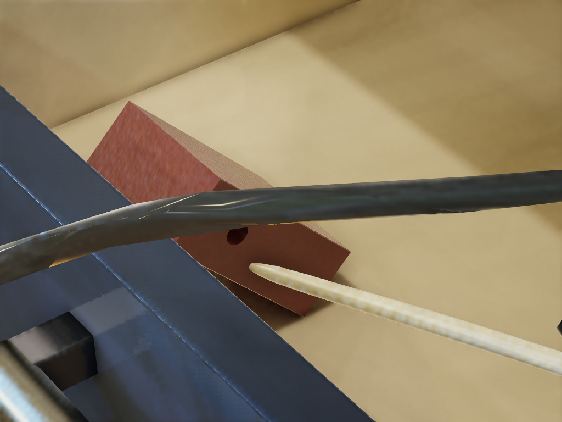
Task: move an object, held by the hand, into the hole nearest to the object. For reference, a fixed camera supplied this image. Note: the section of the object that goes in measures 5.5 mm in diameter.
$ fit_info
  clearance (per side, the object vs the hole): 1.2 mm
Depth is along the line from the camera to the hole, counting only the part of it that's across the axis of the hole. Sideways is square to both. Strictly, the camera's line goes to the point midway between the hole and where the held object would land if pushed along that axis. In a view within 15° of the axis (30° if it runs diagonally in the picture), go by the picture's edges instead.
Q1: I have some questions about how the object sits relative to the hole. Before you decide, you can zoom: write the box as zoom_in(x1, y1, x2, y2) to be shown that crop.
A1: zoom_in(190, 190, 330, 330)
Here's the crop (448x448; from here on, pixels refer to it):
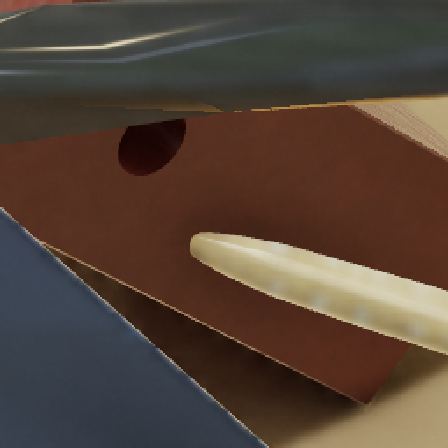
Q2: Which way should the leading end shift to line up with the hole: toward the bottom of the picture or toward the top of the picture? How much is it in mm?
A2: up, 4.7 mm
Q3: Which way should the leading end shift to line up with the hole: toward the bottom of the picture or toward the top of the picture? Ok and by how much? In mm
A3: up, 4.7 mm
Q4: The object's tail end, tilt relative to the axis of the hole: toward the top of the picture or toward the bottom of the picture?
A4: up
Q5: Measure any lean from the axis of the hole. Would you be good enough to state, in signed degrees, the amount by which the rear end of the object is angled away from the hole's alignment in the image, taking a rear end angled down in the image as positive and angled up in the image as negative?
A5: -13°
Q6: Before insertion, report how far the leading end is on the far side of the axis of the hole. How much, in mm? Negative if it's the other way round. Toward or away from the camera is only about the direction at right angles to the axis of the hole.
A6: +7.1
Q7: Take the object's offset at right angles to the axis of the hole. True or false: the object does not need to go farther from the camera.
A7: True
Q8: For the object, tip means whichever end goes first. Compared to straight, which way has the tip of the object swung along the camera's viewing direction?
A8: Away from the camera
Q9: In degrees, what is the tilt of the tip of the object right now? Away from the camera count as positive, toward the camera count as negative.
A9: +19°
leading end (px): (197, 244)
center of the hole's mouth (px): (152, 140)
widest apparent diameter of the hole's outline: 81 px
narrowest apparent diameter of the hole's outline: 54 px
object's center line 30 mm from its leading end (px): (360, 296)
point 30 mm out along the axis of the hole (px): (330, 295)
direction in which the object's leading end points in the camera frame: [-0.52, -0.14, 0.84]
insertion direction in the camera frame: [-0.57, -0.48, 0.66]
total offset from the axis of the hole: 8.5 mm
